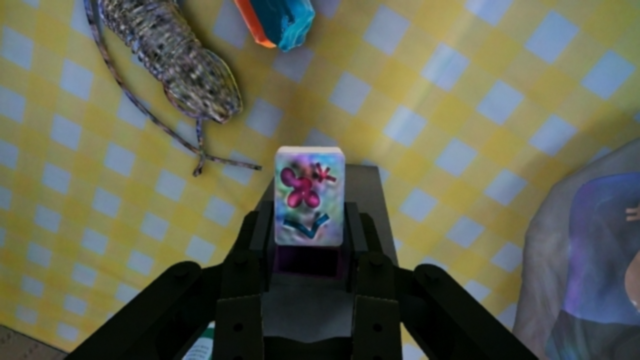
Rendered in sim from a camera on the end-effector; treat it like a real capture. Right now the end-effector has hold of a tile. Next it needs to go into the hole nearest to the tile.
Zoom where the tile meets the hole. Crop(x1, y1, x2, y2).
crop(200, 130, 390, 320)
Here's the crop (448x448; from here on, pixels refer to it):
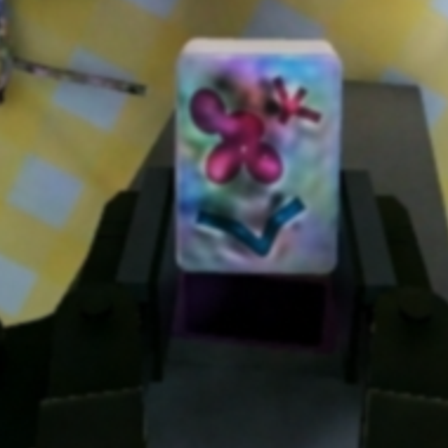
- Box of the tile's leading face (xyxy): [176, 233, 335, 277]
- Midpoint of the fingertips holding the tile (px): [257, 223]
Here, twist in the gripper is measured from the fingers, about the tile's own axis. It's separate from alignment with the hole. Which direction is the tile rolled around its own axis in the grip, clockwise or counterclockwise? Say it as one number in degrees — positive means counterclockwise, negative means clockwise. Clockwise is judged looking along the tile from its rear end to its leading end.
0.4
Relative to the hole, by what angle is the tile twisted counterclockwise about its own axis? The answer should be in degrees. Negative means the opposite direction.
7.1
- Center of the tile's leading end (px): [256, 253]
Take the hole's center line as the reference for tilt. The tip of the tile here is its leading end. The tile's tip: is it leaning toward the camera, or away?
toward
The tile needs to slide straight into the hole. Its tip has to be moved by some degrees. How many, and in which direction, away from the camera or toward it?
9.7 degrees, away from the camera.
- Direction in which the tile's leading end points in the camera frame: [-0.04, 0.97, 0.24]
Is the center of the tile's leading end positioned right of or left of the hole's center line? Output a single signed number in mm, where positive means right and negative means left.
0.6
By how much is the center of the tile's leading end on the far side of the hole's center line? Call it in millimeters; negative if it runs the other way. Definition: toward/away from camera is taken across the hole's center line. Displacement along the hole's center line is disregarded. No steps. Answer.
-0.2
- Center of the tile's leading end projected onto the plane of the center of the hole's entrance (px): [253, 306]
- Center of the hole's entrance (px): [250, 305]
